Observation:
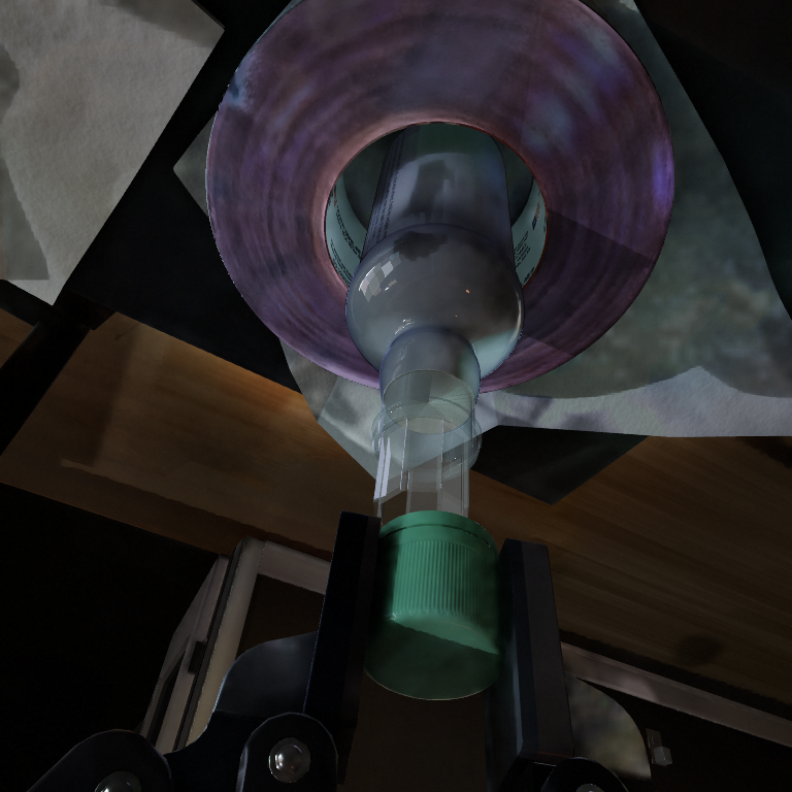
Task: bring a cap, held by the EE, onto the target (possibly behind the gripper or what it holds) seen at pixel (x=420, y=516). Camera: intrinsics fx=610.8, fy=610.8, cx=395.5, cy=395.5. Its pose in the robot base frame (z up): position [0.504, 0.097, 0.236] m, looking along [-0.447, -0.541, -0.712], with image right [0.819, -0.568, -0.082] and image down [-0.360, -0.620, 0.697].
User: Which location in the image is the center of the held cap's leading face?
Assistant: [434, 555]
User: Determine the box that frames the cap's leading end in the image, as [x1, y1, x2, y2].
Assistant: [371, 509, 498, 595]
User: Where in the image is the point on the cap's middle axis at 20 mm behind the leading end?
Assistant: [430, 648]
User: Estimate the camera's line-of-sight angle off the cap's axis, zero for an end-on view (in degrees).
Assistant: 49°
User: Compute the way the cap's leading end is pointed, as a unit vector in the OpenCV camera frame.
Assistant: [0.08, -0.57, 0.82]
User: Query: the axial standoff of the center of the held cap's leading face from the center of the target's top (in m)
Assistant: 0.009 m
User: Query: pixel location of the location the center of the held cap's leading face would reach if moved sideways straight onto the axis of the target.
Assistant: [418, 553]
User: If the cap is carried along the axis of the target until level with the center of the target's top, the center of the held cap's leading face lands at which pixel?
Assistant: [435, 518]
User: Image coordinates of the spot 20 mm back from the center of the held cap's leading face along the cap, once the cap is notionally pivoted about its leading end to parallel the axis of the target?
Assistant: [430, 658]
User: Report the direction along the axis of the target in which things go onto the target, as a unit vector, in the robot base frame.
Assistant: [0.00, 0.00, -1.00]
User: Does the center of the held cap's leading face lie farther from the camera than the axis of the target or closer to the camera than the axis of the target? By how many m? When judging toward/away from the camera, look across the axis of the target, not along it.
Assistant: 0.000 m
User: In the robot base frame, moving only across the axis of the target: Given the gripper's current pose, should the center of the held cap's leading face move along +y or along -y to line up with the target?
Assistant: +y
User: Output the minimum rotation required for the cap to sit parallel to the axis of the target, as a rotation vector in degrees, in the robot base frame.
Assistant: [8, -5, 0]
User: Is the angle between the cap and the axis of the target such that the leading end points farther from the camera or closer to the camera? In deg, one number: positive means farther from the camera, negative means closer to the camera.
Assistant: 9
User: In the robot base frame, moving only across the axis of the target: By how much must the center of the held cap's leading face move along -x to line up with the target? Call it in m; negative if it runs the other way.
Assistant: 0.002
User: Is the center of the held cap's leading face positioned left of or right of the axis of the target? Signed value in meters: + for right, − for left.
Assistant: 0.003
